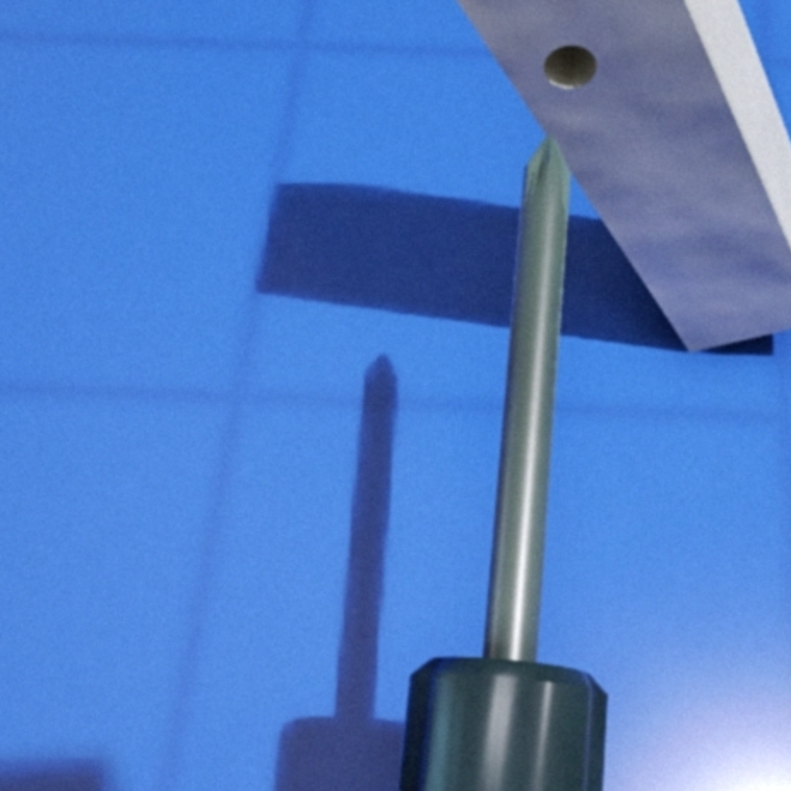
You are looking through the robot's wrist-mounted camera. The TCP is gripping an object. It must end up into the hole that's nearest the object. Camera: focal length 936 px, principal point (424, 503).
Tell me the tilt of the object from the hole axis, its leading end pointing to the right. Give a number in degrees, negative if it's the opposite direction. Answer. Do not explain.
1
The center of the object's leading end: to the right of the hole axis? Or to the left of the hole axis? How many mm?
left, 2.2 mm
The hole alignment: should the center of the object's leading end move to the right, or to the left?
right
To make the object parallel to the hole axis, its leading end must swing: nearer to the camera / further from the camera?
further
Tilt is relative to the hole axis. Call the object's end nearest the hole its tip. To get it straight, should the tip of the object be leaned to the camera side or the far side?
Lean it 8° to the far side.
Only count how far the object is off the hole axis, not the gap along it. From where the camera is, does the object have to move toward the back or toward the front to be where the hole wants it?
front
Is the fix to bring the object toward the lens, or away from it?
Toward the lens, 2.7 mm.
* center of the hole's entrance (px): (570, 67)
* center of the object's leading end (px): (549, 138)
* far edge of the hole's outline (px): (568, 88)
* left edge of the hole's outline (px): (543, 67)
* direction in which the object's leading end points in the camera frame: [0.10, -0.96, 0.26]
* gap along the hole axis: 9.7 mm
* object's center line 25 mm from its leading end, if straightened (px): (541, 297)
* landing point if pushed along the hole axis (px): (552, 84)
